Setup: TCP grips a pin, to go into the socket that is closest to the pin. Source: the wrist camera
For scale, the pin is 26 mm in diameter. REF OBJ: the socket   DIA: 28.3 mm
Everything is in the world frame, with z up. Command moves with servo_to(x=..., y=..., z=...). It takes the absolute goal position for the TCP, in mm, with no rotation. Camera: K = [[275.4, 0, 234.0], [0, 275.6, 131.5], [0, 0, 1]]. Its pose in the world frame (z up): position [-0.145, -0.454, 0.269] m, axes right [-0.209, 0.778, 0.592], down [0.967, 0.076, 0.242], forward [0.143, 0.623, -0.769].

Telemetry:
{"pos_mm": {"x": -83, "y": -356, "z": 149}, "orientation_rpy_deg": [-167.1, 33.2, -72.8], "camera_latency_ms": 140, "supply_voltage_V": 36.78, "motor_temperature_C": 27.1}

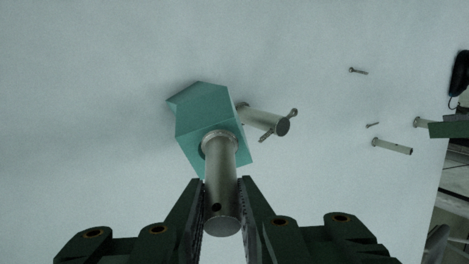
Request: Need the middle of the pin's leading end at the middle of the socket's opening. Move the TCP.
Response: servo_to(x=-76, y=-349, z=137)
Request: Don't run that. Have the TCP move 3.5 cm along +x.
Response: servo_to(x=-48, y=-356, z=149)
